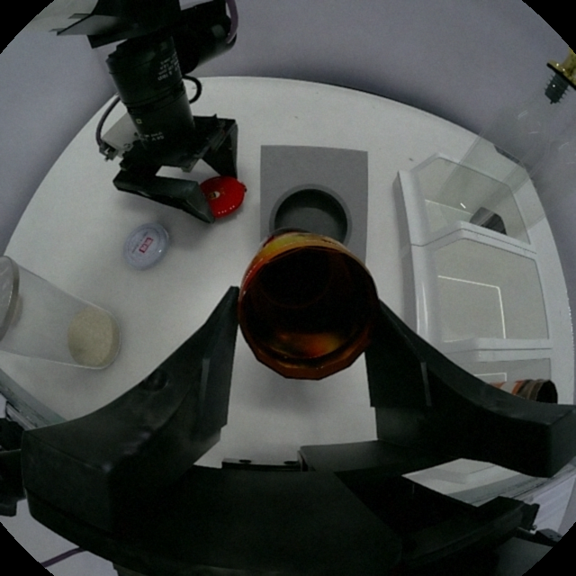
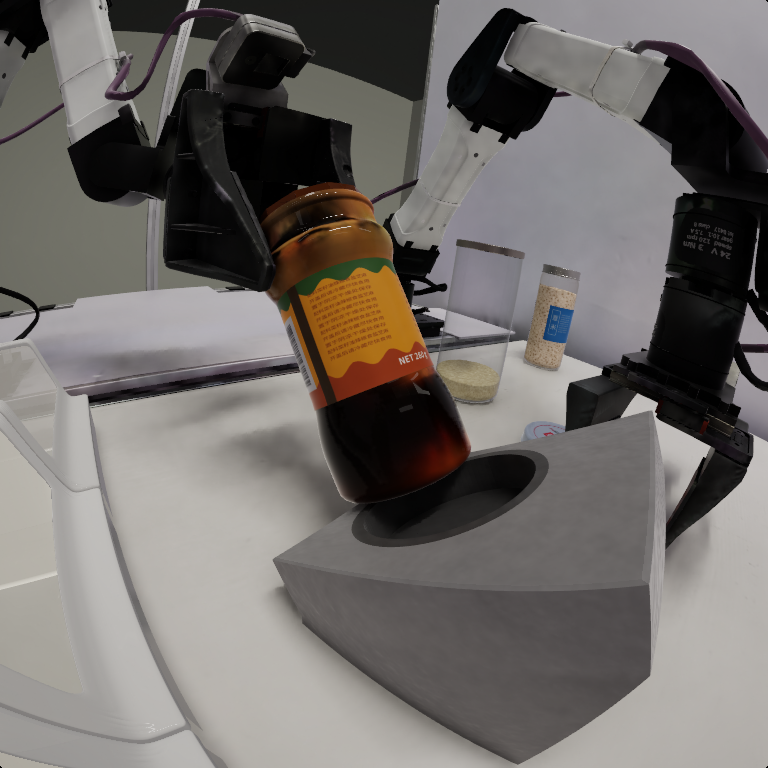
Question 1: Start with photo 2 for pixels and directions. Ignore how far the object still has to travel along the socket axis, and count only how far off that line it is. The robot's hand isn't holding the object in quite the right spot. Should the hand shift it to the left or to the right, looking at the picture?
It should shift it to the right.
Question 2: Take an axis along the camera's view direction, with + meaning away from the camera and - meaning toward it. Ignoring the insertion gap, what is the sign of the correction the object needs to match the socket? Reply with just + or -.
-
